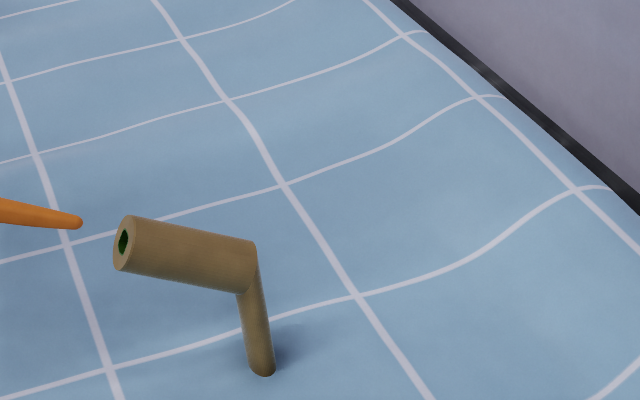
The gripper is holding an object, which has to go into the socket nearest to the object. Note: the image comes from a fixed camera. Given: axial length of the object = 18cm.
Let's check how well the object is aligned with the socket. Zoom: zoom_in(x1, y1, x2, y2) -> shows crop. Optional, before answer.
zoom_in(0, 150, 200, 350)
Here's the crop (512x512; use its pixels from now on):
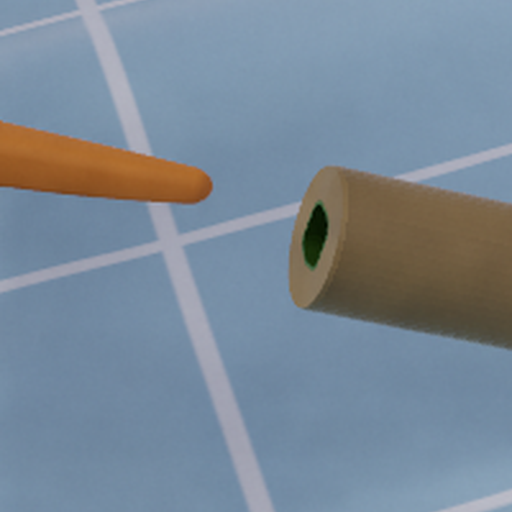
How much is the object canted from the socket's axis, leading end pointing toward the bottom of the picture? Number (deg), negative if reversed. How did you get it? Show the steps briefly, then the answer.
Leading end at (212, 189)
20 mm back along its center line: (25, 156)
If it were straight, that would be at (32, 151)
The difference has a component of 5.5 px toward the bottom of the picture
At about 9.46 px/mm, that's 5.5 / 9.46 = 0.6 mm
Its tail end leans asin(0.6 / 20) = 2° that way, so its leading end points toward the top of the picture
Answer: -2
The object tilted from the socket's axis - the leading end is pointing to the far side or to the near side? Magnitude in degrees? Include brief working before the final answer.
If it were straight, the object would be seen about 73° from end-on
It's seen about 85° from end-on
Its tail end leans 85 - 73 = 12° to the far side, so its leading end points to the near side
Answer: Near side, 12 deg
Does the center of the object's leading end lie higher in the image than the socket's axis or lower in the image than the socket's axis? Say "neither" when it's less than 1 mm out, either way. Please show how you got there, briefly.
Leading end at (212, 189), socket at (315, 236)
Gap along the axis ≈ 12.4 mm
Pushed straight in, it lands at (320, 212)
Its miss has a component of 25.0 px toward the top of the picture
Scale that way ≈ 9.17 px/mm
Offset = 25.0 / 9.17 = 2.7 mm
Answer: Higher
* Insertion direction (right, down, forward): [0.88, 0.21, 0.43]
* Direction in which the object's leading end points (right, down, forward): [0.95, 0.18, 0.25]
